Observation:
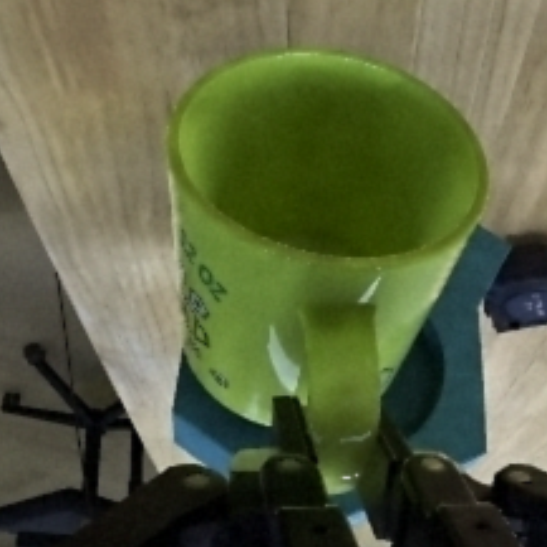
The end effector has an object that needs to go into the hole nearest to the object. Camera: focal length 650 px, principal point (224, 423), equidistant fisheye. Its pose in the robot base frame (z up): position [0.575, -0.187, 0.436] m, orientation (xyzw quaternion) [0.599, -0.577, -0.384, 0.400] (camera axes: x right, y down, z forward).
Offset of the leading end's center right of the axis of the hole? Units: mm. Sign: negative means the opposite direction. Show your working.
Leading end at (293, 327), hole at (339, 350)
Gap along the axis ≈ 14.0 mm
Pushed straight in, it lands at (288, 346)
Its miss has a component of 50.2 px left
Scale that way ≈ 2.51 px/mm
Offset = 50.2 / 2.51 = 20.0 mm
Final answer: -20.0
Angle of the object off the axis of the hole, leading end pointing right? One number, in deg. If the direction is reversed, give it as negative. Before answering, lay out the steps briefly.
Leading end at (293, 327)
50 mm back along its center line: (311, 244)
If it were straight, that would be at (313, 246)
The difference has a component of 3.1 px left
At about 3.2 px/mm, that's 3.1 / 3.2 = 1.0 mm
Its rear end leans asin(1.0 / 50) = 1° that way, so its leading end points right
Final answer: +1
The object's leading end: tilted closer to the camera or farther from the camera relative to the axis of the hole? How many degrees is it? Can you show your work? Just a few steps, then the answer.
If it were straight, the object would be seen about 32° from end-on
It's seen about 32° from end-on
Its rear end leans 32 - 32 = 0°
Final answer: 0°
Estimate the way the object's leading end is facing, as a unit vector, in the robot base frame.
[-1.00, -0.02, 0.01]
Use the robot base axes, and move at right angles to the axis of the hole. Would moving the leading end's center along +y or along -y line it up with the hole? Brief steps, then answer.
Move right ≈ 20.0 mm, along [0.00, -0.94, 0.33]
Move farther from the camera ≈ 5.8 mm, along [0.00, -0.33, -0.94]
y: 20.0 × -0.94 + 5.8 × -0.33 = -20.7 mm
Final answer: -y
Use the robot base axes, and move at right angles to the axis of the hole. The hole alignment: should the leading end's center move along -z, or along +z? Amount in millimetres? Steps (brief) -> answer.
Move right ≈ 20.0 mm, along [0.00, -0.94, 0.33]
Move farther from the camera ≈ 5.8 mm, along [0.00, -0.33, -0.94]
z: 20.0 × 0.33 + 5.8 × -0.94 = 1.1 mm
Final answer: 1.1 mm +z
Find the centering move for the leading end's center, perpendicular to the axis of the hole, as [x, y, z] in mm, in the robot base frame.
[0.0, -20.8, 1.3]
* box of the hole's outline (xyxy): [229, 261, 444, 454]
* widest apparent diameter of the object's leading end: 221 px
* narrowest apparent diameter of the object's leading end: 187 px
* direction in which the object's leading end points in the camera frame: [-0.02, 0.39, 0.92]
